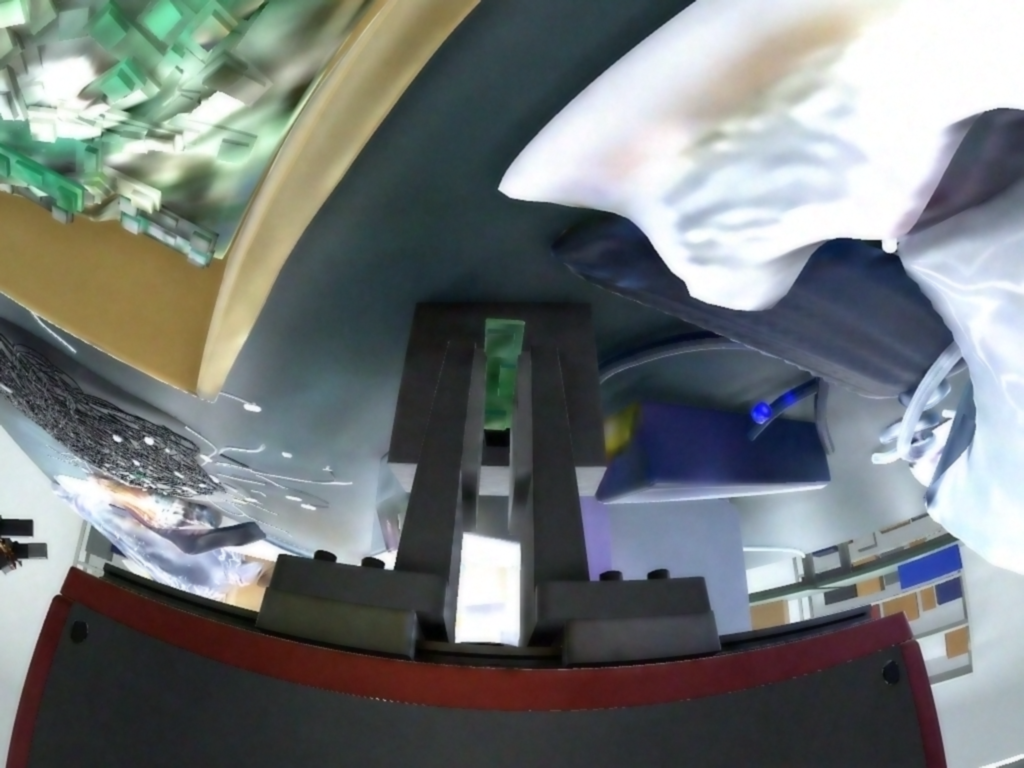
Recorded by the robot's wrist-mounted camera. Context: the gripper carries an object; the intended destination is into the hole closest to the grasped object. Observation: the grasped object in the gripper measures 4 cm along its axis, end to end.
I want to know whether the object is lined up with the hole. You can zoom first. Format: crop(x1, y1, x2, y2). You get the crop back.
crop(430, 350, 570, 490)
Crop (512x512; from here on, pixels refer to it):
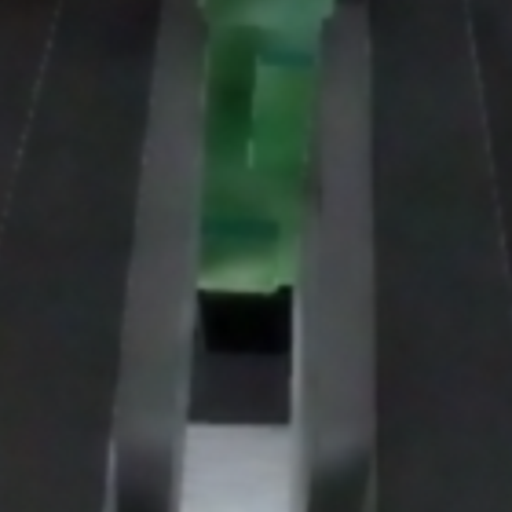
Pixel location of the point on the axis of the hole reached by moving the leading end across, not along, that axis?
[248, 248]
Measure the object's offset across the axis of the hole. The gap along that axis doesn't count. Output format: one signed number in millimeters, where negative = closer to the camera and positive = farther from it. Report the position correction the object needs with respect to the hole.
3.3
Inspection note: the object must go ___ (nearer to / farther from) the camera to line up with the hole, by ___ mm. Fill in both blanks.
Farther from, 3.3 mm
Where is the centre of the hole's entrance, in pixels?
[255, 326]
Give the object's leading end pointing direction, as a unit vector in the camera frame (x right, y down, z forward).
[-0.07, 0.66, 0.75]
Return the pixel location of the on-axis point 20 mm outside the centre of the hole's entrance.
[245, 213]
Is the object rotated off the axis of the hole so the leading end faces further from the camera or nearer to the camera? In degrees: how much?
nearer, 8.1°
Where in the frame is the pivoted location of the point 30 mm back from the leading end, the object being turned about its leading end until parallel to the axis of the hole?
[224, 70]
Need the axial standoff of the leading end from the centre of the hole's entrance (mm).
14.3 mm
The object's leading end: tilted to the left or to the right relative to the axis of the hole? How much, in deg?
left, 5.7°
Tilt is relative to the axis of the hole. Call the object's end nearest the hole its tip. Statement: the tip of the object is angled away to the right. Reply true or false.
false
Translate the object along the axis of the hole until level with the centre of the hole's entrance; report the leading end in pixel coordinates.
[252, 360]
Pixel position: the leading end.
[245, 285]
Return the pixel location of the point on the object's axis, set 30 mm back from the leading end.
[265, 18]
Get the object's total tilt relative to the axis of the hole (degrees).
10.0°
